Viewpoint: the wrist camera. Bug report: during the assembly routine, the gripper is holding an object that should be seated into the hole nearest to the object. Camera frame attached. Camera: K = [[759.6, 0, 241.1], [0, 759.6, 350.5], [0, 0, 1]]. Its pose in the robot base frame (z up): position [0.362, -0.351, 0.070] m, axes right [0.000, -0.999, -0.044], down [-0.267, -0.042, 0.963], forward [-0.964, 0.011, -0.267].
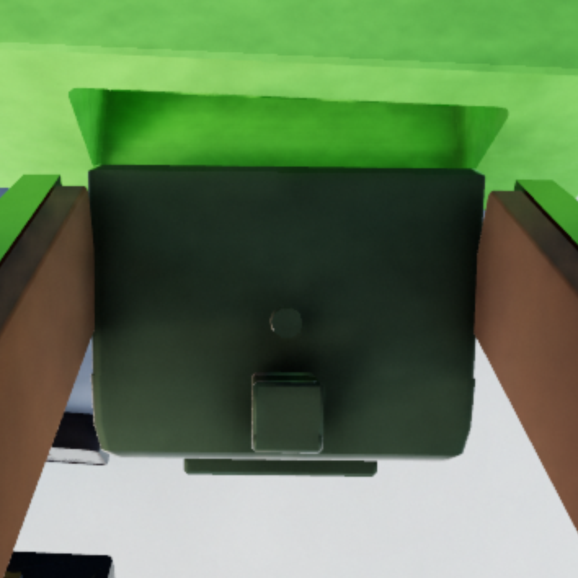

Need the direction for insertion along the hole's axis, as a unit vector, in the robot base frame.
[0.00, 0.00, -1.00]
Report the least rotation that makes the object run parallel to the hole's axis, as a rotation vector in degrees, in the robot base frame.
[-2, 20, 0]
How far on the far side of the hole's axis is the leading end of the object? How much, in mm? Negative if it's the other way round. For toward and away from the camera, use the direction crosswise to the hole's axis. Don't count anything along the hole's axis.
0.2
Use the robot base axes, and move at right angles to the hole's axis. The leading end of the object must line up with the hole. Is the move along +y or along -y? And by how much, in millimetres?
0.1 mm +y
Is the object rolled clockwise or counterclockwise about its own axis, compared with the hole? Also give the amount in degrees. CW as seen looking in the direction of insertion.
0°
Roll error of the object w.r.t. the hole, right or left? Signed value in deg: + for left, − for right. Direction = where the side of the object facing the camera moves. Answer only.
0
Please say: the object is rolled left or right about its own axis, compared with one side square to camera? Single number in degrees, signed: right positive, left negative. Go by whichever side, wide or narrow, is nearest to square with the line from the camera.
3
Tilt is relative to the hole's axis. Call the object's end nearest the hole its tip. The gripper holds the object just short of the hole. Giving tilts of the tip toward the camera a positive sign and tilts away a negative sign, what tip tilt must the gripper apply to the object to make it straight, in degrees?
-20°
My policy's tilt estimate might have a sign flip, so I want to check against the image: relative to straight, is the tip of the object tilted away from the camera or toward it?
The tip is tilted toward the camera.
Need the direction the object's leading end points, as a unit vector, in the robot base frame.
[0.35, 0.03, -0.94]
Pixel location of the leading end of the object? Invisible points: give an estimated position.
(283, 174)
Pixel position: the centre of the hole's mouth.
(283, 142)
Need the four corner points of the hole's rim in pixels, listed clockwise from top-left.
(65, 87), (514, 107), (463, 188), (94, 171)
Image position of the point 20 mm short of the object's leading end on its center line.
(280, 350)
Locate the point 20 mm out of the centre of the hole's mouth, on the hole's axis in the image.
(278, 307)
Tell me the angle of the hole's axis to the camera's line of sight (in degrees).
59
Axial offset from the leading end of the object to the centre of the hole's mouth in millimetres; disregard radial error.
4.0 mm
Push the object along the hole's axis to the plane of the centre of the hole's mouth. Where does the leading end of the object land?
(284, 143)
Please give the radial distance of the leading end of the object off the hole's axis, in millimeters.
0.3
